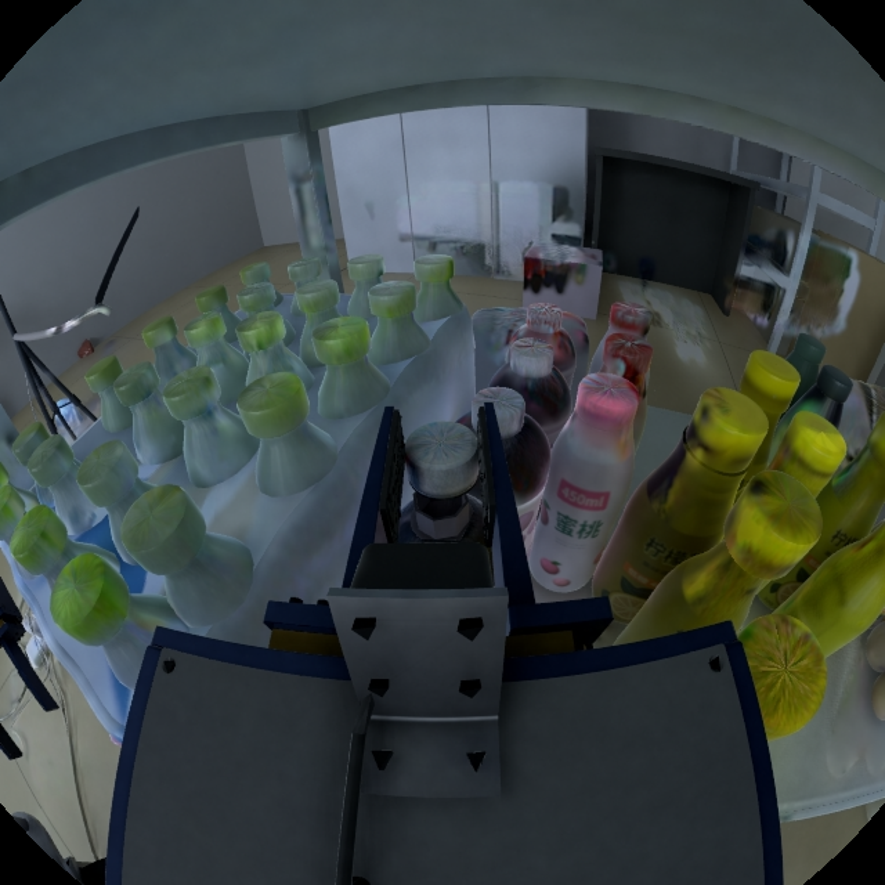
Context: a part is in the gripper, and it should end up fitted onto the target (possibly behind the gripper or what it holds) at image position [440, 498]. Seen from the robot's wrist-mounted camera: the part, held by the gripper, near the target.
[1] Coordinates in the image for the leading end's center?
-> (443, 472)
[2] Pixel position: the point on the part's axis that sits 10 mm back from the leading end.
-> (441, 456)
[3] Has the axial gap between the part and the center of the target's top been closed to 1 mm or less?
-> no
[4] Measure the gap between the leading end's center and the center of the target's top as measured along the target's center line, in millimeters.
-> 12
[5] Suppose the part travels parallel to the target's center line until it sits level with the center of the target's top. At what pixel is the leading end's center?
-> (445, 489)
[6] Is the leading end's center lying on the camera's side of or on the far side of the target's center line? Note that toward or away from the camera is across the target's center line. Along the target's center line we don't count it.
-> far side
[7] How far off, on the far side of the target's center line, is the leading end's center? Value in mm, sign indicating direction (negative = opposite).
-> 5
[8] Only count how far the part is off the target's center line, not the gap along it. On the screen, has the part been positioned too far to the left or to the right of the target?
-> It has been positioned too far to the right.
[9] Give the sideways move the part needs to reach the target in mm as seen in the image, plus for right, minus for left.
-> -3 mm
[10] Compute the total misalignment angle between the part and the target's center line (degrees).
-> 0
